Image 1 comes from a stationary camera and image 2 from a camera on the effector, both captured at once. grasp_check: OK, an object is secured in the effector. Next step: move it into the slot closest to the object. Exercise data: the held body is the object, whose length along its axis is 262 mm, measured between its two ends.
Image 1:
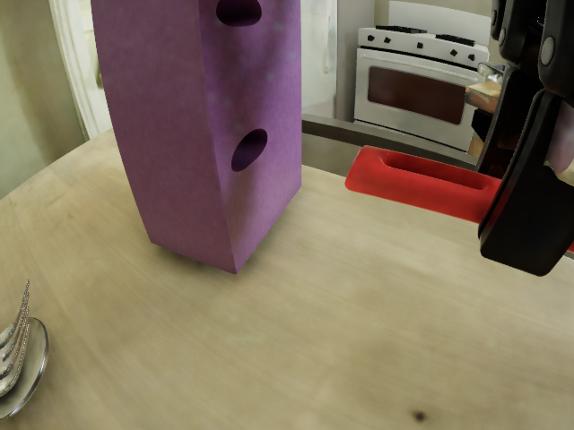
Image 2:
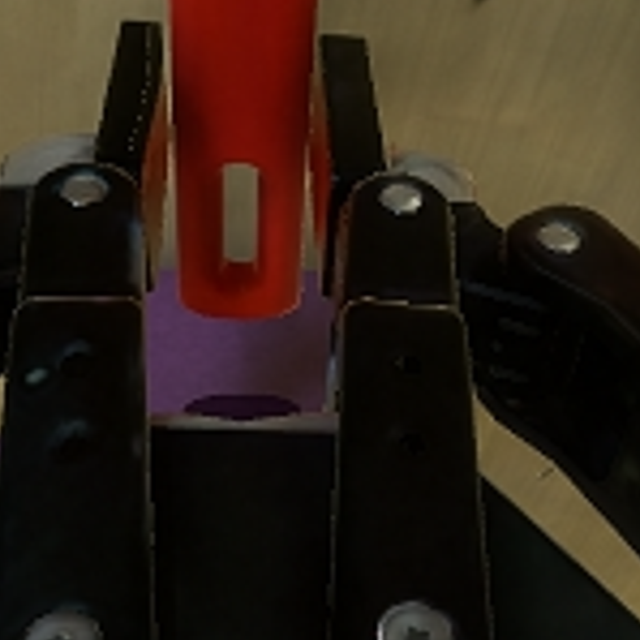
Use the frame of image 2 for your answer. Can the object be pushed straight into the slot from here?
No. Tilt the object's rear end 3° left, pivoting on its leading end. Move the object 0.7 mm left and 0.5 mm farther from the camera. Then guide it straight in.
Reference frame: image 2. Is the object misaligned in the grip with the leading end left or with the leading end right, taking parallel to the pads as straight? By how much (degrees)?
1° right
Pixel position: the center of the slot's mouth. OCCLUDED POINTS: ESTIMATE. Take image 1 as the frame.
[250, 147]
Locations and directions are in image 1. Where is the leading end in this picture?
[352, 164]
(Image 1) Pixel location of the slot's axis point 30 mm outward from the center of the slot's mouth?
[345, 162]
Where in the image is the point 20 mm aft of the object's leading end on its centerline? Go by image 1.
[424, 181]
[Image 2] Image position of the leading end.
[238, 307]
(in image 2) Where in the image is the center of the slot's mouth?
[241, 415]
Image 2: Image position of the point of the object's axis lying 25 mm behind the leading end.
[242, 204]
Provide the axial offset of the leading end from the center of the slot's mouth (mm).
32.3
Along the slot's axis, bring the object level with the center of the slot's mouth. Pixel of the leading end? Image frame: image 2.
[244, 417]
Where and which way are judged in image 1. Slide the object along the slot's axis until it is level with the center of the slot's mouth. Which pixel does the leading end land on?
[249, 147]
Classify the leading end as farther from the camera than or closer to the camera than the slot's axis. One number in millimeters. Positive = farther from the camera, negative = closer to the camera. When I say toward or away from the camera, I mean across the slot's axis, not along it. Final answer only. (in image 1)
-0.9
